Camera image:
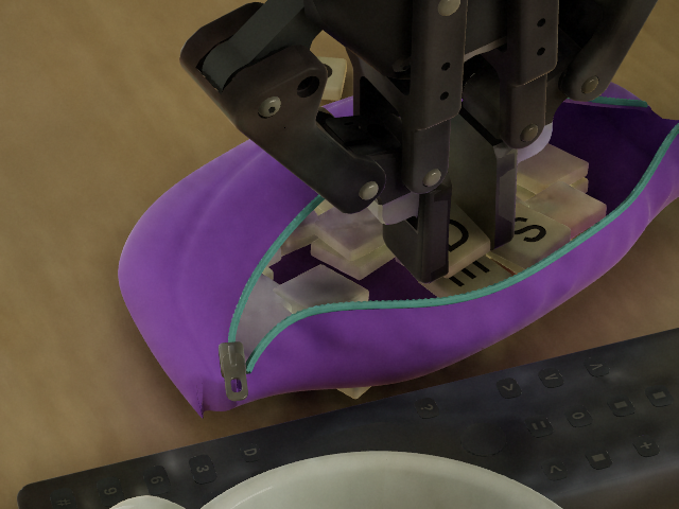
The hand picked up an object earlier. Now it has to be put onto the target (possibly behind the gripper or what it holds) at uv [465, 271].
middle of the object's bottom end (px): [449, 244]
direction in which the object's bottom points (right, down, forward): [0.04, 0.68, 0.73]
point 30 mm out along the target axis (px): [472, 179]
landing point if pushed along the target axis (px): [448, 256]
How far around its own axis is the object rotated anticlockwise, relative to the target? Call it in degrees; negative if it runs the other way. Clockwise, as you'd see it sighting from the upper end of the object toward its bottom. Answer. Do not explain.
1
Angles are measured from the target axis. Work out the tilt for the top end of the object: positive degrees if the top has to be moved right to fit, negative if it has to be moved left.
+3°
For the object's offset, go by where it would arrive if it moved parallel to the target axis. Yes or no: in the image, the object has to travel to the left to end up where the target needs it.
No
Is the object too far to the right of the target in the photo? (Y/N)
N
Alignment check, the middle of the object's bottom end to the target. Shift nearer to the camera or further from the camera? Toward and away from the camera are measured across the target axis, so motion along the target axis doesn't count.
nearer
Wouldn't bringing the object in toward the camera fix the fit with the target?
Yes
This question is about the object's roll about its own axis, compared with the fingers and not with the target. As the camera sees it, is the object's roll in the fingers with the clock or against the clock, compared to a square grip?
against the clock
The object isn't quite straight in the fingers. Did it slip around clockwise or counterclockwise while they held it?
It slipped around counterclockwise, 8 degrees.
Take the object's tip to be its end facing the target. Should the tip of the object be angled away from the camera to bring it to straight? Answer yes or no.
no
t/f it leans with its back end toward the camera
true
